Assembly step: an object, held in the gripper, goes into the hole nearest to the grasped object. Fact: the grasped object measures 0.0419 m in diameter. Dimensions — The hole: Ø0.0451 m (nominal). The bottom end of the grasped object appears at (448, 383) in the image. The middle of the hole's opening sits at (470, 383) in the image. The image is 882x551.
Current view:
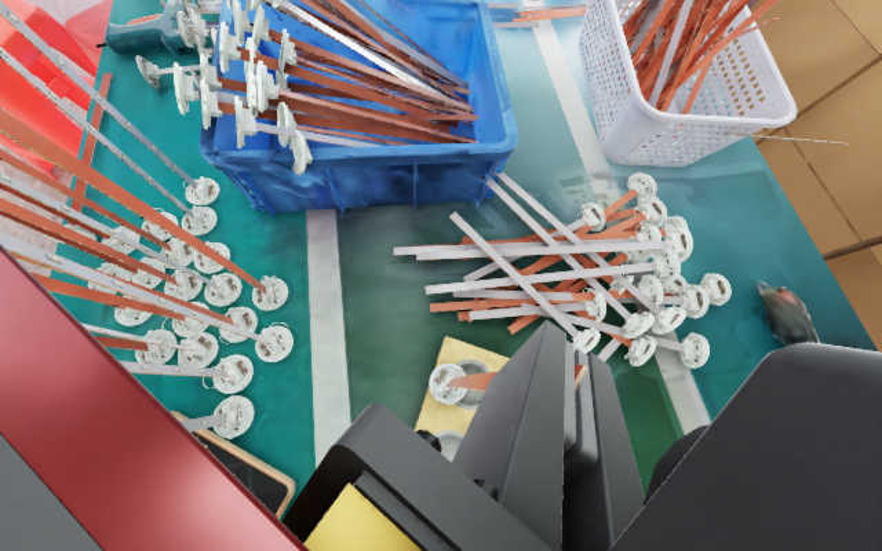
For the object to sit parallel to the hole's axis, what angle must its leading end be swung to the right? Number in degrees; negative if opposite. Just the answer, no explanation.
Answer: -1

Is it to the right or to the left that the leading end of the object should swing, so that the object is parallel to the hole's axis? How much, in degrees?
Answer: left, 1°

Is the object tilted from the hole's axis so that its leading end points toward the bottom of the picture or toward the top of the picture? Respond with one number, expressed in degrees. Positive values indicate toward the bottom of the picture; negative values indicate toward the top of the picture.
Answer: 0

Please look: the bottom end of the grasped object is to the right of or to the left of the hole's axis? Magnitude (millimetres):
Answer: left, 25 mm

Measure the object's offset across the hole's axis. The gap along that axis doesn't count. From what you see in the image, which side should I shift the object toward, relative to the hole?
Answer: The right

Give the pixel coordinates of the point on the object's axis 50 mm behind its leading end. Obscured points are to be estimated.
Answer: (452, 383)

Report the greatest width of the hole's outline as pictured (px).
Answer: 44 px

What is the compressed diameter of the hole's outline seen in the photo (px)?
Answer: 40 px

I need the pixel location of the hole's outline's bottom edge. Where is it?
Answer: (471, 406)

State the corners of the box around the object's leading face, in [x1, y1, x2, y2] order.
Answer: [429, 363, 467, 403]

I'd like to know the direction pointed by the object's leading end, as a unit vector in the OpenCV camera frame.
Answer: [-0.06, 0.32, 0.95]

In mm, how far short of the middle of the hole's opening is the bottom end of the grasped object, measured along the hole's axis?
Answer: Can't tell exactly when looking along the axis: probably 0 to 22 mm. A look from the side would settle it.

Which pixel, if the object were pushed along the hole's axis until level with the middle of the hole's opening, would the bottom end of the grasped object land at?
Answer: (448, 383)

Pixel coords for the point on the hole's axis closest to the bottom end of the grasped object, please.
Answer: (470, 383)
